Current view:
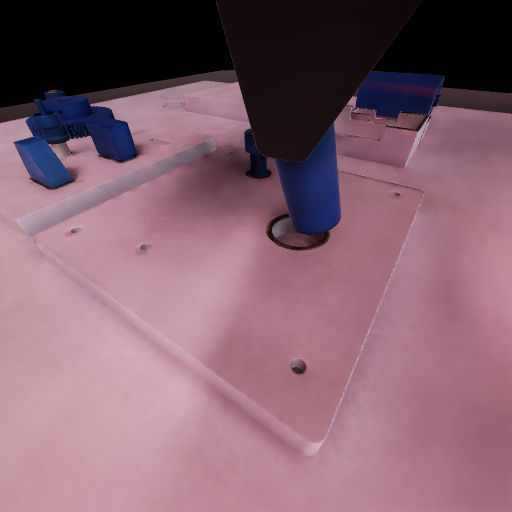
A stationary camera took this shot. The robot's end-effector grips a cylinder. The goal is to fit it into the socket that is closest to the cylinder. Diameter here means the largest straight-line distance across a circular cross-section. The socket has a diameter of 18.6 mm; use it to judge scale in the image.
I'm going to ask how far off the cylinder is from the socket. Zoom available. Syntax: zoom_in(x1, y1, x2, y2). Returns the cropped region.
zoom_in(230, 140, 400, 310)
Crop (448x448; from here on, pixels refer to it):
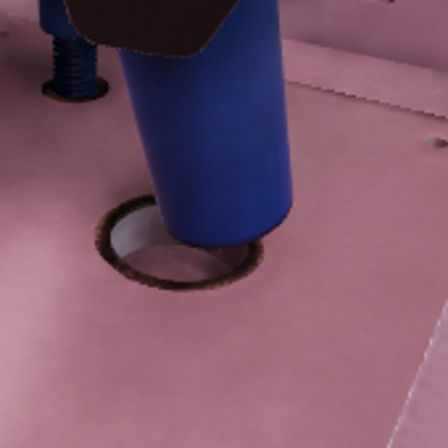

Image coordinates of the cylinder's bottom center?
(225, 206)

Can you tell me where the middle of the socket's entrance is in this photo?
(179, 237)

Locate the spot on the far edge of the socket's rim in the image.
(185, 200)

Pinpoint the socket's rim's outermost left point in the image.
(110, 229)

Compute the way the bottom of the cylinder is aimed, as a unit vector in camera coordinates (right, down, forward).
[0.29, 0.65, 0.70]

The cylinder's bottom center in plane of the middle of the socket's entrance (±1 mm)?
no

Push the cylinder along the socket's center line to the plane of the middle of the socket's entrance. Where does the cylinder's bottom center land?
(216, 262)

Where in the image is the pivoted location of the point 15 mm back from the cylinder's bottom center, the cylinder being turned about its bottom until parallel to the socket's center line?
(245, 87)

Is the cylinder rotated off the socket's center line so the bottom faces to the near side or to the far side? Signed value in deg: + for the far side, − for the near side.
9.0

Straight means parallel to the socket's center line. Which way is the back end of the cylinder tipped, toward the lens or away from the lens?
Toward the lens

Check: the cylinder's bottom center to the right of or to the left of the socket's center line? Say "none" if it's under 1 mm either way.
right

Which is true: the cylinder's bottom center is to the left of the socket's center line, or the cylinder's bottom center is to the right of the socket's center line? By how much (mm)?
5 mm right

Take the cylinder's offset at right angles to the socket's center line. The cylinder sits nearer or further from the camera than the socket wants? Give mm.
Nearer, 4 mm.

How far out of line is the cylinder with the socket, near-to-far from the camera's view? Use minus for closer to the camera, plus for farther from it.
-4 mm
